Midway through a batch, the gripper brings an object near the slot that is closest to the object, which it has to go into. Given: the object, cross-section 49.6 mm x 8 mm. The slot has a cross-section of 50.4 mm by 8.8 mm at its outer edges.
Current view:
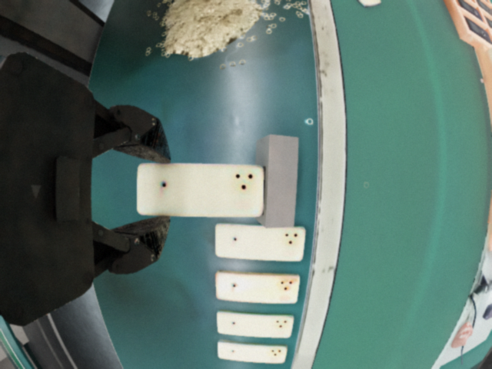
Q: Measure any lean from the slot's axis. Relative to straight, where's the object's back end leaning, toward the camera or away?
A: It's leaning away from the camera.
